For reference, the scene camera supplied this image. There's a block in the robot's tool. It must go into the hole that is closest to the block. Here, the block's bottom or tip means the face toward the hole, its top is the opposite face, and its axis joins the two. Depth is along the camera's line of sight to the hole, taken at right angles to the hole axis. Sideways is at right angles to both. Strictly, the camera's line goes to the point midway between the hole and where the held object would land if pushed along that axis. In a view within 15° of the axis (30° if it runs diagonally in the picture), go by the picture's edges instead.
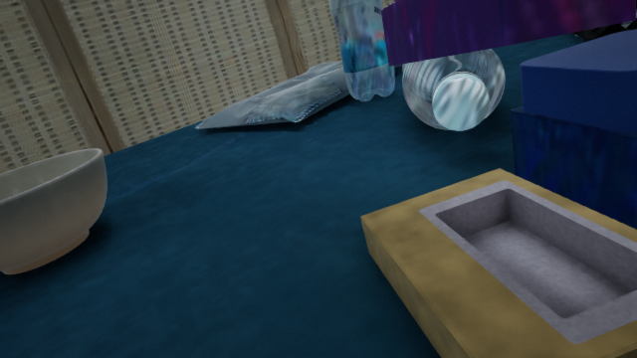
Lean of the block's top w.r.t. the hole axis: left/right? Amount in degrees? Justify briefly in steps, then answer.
Bottom at (481,49)
10 mm back along its center line: (478,10)
If it were straight, that would be at (478,11)
The difference has a component of 0.5 px right
At about 4.12 px/mm, that's 0.5 / 4.12 = 0.1 mm
Its top leans asin(0.1 / 10) = 1° that way, so its bottom points left
So: 1° right
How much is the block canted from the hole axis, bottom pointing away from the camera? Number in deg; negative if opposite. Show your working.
If it were straight, the block would be seen about 81° from end-on
It's seen about 90° from end-on
Its top leans 90 - 81 = 9° farther from the camera, so its bottom points closer to the camera
So: -9
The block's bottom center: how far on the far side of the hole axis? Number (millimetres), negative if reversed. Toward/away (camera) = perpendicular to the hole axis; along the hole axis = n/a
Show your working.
Bottom at (481,49), hole at (529,237)
Gap along the axis ≈ 59.7 mm
Pushed straight in, it lands at (500,232)
Its miss has a component of 5.5 px farther from the camera
Scale that way ≈ 1.71 px/mm
Offset = 5.5 / 1.71 = 3.2 mm
So: +3.2
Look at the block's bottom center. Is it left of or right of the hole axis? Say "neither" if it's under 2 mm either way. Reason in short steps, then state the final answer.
Bottom at (481,49), hole at (529,237)
Gap along the axis ≈ 59.7 mm
Pushed straight in, it lands at (500,232)
Its miss has a component of 28.4 px left
Scale that way ≈ 3.44 px/mm
Offset = 28.4 / 3.44 = 8.3 mm
So: Left
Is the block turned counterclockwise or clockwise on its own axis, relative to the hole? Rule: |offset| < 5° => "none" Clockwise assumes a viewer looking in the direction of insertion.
none
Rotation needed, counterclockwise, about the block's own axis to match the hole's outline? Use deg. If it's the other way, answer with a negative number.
0
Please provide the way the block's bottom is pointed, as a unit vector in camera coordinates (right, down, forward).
[0.19, 0.95, 0.25]
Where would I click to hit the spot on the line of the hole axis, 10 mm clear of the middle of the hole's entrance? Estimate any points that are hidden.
(527,209)
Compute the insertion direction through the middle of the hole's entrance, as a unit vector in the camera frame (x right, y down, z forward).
[0.25, 0.90, 0.36]
